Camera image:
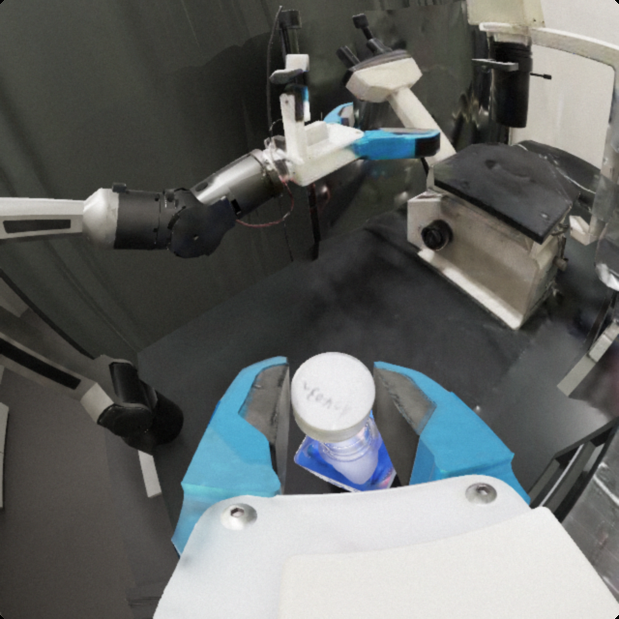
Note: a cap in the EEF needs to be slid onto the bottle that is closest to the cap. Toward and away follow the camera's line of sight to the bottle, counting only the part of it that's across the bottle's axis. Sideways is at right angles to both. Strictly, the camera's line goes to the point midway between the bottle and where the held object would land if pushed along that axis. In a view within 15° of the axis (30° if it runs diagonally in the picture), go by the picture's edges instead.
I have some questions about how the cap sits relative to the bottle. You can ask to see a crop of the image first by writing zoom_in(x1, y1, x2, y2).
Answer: zoom_in(260, 360, 400, 500)
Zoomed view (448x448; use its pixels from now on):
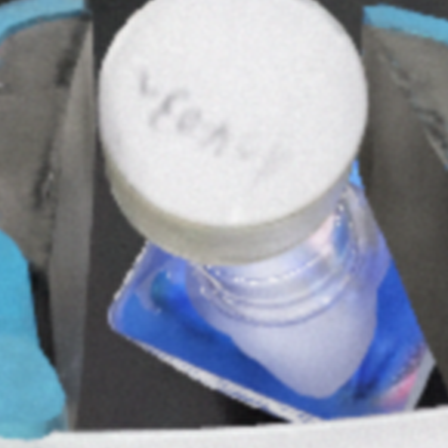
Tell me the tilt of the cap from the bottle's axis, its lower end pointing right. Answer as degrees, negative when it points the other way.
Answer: -9
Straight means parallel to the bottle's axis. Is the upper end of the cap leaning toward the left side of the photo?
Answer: No
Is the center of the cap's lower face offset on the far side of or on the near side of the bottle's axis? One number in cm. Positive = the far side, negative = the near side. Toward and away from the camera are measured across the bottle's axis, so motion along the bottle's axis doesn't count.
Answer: 0.00
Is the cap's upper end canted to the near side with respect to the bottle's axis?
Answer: yes
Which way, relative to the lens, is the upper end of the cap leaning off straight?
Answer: Toward the lens
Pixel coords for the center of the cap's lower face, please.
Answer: (228, 145)
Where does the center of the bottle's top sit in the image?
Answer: (257, 204)
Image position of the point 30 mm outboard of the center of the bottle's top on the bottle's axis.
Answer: (232, 152)
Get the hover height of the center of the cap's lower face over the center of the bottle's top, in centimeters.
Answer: 3.34 cm
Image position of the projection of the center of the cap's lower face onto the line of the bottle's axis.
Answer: (228, 145)
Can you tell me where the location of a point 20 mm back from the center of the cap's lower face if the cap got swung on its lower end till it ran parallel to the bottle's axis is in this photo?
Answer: (205, 97)
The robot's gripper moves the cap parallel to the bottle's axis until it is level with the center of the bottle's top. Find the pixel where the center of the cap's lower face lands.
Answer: (258, 204)
